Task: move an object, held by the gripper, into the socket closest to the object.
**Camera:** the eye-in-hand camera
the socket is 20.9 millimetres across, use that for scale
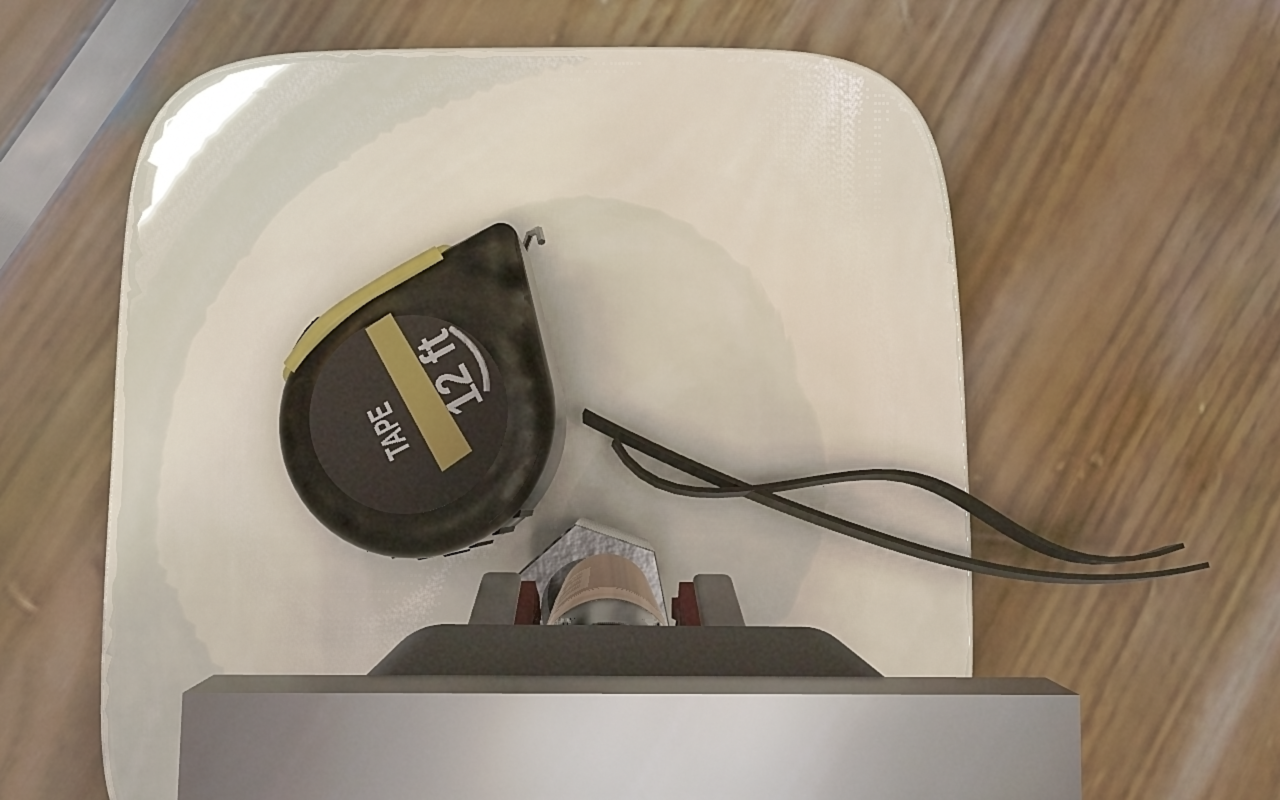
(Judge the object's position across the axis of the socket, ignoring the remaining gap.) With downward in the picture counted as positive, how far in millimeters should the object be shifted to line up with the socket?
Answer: +3 mm
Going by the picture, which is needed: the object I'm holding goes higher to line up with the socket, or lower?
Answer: lower
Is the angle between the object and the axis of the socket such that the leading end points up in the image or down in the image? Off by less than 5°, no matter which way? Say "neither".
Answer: neither
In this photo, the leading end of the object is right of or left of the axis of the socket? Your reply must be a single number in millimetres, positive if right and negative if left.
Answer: 3
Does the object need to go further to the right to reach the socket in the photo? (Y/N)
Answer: N
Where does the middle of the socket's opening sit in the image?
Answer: [591, 608]
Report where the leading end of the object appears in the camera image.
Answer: [605, 598]
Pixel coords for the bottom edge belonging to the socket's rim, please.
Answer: [590, 659]
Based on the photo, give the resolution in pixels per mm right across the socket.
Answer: 4.8
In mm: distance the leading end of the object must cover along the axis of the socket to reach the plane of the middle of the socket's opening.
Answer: Hard to tell from nearly end-on: about 0 to 13 mm. A side view would settle it.
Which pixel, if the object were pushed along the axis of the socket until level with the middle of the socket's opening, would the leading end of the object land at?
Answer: [606, 592]
